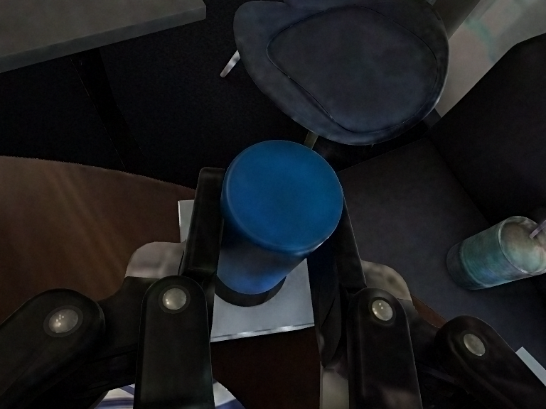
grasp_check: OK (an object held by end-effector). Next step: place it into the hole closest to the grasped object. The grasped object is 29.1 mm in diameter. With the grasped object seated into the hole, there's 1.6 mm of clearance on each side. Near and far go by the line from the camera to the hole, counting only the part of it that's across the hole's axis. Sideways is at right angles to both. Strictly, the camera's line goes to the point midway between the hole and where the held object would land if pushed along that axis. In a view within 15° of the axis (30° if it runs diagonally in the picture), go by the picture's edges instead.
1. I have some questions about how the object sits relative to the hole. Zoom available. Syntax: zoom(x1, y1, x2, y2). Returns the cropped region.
zoom(130, 180, 330, 380)
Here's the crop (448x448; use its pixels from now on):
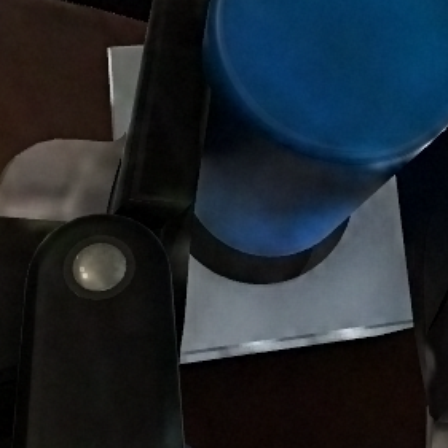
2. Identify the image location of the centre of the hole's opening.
(260, 186)
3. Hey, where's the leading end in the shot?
(269, 170)
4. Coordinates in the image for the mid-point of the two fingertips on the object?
(308, 45)
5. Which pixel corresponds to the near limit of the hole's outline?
(210, 271)
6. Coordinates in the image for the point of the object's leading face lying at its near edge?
(224, 245)
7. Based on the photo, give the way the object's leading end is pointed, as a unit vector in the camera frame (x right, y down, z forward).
[-0.19, 0.37, 0.91]
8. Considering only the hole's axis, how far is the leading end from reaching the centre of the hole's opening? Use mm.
Hard to tell when looking along the axis: roughly 0 to 6 mm. A look from the side would settle it.
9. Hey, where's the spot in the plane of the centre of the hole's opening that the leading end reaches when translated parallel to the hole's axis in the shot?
(267, 173)
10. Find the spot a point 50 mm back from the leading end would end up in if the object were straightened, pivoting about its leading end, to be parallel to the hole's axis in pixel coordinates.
(330, 66)
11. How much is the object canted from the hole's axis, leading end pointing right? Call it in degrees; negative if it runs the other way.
0.5
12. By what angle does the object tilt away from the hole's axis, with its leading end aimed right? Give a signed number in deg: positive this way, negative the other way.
0.5
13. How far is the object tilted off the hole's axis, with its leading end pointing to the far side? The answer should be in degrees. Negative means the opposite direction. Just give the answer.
-0.5
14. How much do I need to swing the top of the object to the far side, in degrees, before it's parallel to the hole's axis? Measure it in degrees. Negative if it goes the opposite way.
-0.5
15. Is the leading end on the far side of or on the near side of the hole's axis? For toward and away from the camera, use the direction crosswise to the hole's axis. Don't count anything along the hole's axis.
far side
